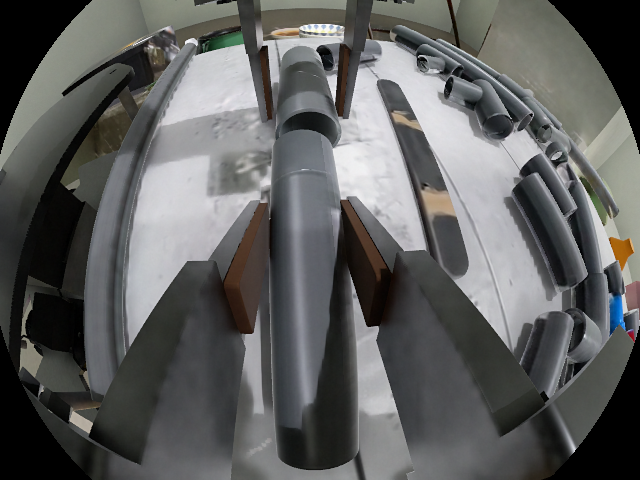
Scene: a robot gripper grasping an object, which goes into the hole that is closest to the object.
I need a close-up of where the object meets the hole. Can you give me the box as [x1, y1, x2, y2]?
[120, 0, 510, 390]
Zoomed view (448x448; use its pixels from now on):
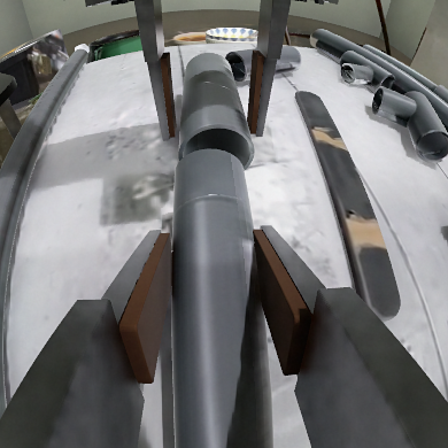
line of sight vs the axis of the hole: 40 degrees
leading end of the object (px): (209, 174)

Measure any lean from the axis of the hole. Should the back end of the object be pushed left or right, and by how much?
Right, 2°
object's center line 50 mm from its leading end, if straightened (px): (219, 298)
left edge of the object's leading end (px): (175, 177)

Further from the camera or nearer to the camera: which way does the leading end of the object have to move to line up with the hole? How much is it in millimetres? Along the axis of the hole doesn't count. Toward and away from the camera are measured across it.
further, 3 mm

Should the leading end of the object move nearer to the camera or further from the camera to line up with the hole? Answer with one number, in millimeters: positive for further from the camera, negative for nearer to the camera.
3

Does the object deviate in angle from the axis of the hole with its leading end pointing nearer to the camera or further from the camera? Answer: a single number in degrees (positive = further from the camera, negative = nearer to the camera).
-1
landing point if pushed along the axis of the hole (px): (207, 150)
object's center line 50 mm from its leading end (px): (213, 300)
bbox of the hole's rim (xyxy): [183, 127, 250, 177]
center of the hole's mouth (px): (216, 154)
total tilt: 2 degrees
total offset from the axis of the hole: 5 mm
